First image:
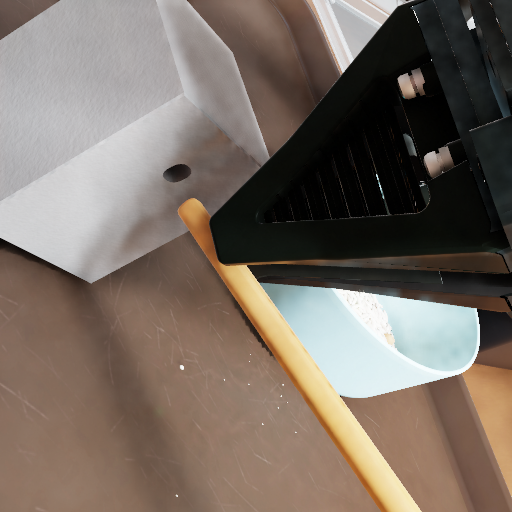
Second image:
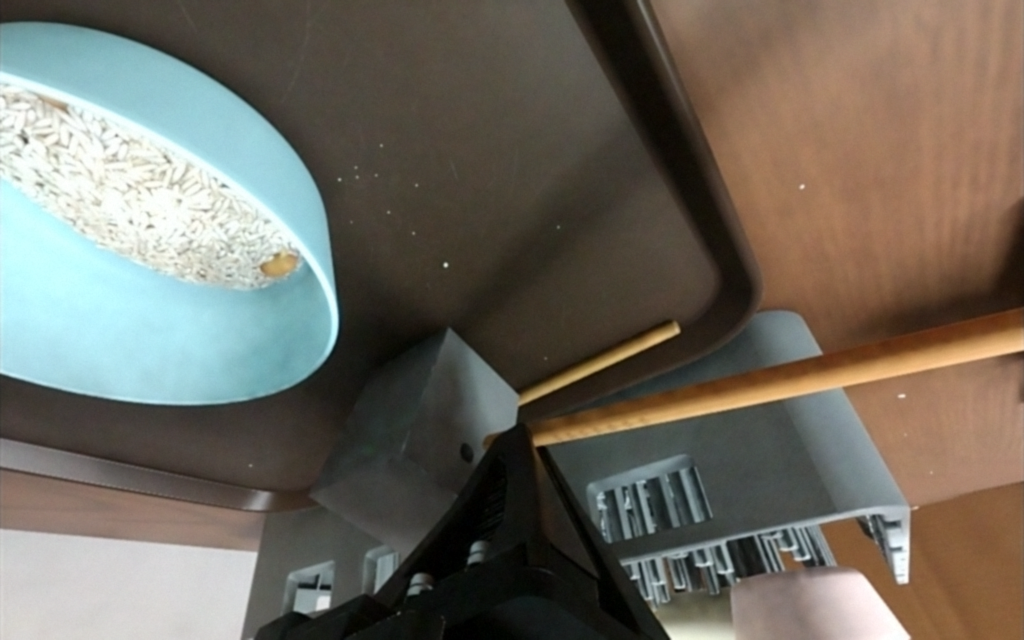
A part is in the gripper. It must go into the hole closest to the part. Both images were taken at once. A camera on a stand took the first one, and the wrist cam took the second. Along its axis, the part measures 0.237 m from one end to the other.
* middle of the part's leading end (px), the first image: (187, 205)
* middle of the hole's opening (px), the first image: (177, 173)
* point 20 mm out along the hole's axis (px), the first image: (193, 229)
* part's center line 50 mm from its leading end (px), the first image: (280, 339)
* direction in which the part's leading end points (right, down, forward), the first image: [-0.52, -0.72, 0.46]
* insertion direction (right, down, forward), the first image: [-0.27, -0.83, 0.48]
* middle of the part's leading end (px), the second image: (488, 444)
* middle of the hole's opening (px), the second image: (467, 453)
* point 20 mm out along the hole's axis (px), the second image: (503, 437)
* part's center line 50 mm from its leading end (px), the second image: (582, 424)
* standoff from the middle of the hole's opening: 12.0 mm
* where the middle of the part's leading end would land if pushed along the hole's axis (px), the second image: (466, 453)
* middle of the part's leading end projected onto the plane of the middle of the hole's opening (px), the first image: (178, 172)
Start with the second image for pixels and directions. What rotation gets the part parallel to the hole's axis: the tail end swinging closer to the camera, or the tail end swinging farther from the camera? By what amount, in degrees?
farther, 15°
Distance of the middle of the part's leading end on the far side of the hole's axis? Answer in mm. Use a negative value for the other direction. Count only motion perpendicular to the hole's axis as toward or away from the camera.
-0.3
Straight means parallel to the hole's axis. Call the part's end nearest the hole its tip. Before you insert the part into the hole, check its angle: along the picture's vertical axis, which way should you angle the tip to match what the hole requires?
Down
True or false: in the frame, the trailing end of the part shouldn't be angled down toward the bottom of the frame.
True
